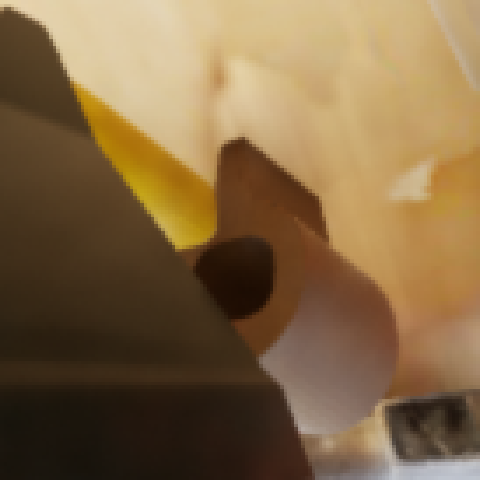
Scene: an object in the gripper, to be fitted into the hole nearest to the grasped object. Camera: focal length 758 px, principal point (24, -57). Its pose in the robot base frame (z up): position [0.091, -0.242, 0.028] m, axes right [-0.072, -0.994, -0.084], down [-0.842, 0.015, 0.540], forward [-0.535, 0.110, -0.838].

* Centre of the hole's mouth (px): (230, 278)

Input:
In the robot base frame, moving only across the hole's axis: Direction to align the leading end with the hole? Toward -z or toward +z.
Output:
+z
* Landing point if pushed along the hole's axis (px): (220, 244)

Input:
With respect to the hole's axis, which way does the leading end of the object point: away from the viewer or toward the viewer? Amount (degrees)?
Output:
Away, 15.2°

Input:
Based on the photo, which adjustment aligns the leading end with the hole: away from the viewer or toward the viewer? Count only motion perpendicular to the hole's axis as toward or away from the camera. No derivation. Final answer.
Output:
Toward

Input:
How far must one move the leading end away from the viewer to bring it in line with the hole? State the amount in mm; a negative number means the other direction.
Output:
-9.2
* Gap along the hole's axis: 12.9 mm

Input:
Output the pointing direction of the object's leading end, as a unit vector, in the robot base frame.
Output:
[-0.79, -0.56, -0.23]

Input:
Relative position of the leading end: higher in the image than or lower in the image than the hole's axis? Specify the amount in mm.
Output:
Higher, 5.4 mm
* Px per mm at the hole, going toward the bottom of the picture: 4.1
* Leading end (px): (187, 220)

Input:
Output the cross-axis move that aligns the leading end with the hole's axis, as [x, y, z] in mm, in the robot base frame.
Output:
[1.1, -1.2, 10.5]
